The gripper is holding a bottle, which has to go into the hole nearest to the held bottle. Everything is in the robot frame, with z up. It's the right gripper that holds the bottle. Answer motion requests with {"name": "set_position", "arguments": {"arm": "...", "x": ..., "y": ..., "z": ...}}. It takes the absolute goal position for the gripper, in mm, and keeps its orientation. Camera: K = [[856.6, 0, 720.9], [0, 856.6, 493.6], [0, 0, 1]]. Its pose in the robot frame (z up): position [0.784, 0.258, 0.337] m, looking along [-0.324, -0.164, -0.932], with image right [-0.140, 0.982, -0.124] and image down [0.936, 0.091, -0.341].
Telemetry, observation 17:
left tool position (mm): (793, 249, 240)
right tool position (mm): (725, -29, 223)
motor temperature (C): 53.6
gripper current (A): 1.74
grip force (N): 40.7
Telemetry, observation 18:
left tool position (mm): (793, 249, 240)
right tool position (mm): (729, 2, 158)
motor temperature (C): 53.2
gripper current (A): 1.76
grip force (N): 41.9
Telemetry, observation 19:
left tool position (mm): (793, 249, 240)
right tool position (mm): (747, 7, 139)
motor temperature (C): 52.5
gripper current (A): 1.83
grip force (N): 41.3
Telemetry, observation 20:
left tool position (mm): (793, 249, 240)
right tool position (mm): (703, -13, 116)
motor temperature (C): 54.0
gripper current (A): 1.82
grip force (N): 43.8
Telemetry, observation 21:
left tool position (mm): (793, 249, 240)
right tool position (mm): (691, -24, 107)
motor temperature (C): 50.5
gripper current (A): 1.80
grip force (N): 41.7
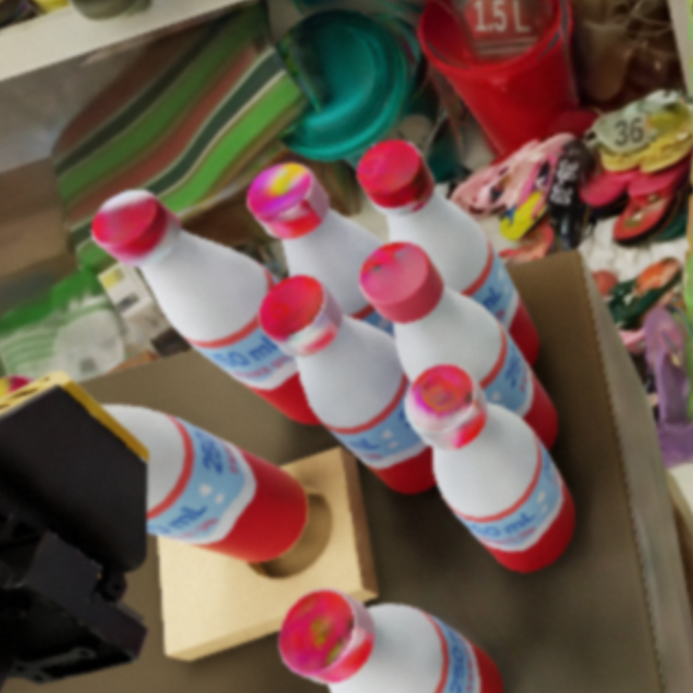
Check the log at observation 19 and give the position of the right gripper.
(747, 7, 139)

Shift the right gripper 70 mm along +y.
{"name": "set_position", "arguments": {"arm": "right", "x": 691, "y": 46, "z": 107}}

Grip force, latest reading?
41.7 N

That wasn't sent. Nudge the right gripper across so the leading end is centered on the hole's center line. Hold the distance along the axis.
{"name": "set_position", "arguments": {"arm": "right", "x": 696, "y": -15, "z": 107}}
